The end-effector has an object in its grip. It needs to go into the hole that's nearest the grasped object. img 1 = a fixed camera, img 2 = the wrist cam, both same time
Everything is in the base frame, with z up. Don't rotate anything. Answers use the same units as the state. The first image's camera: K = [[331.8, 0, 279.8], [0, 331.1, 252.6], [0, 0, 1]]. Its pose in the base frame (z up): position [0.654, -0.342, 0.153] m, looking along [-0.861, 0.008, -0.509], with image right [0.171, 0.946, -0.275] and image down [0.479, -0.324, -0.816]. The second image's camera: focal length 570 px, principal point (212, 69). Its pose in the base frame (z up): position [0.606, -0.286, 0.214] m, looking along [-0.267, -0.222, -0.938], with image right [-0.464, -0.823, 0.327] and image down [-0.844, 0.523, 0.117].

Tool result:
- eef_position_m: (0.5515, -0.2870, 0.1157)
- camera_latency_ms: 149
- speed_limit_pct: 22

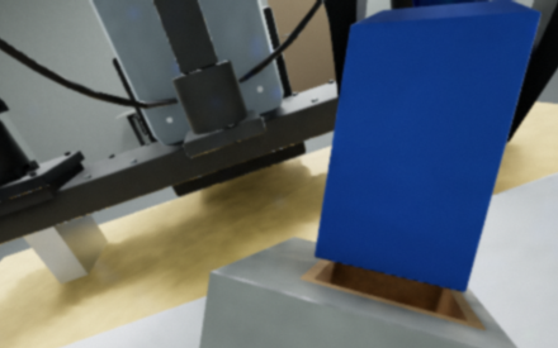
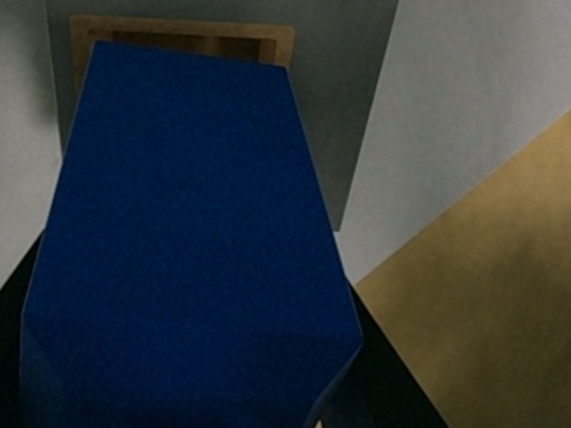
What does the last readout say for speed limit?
22%
